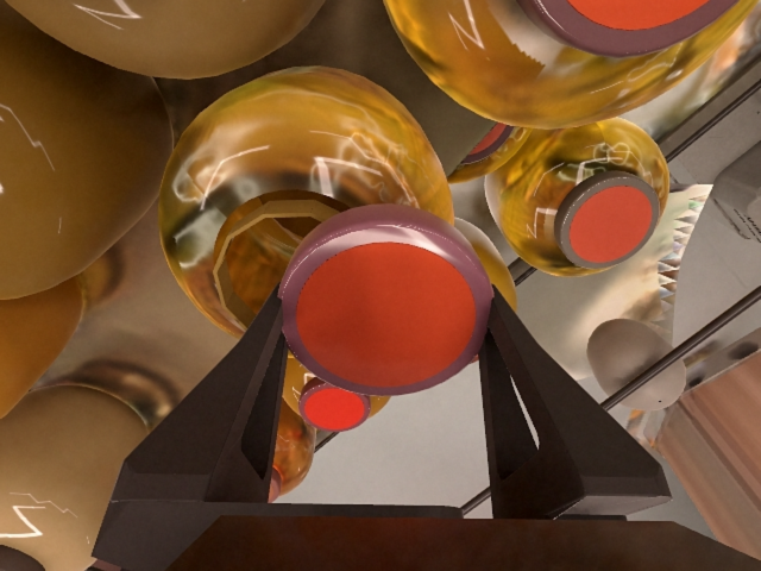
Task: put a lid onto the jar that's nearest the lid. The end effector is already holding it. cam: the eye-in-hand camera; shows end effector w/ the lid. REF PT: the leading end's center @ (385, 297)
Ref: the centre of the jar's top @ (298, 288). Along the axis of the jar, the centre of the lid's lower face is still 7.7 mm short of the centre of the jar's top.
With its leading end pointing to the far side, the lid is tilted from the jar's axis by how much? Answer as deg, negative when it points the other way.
+0.8

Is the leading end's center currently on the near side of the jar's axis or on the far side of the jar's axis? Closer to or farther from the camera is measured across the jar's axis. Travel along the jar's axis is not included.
near side

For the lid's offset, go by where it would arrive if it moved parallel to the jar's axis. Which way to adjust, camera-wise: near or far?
Far.
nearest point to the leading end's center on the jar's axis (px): (295, 299)
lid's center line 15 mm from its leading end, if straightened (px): (386, 323)
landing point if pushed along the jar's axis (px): (384, 286)
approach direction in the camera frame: [-0.02, -0.54, 0.84]
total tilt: 0.8°
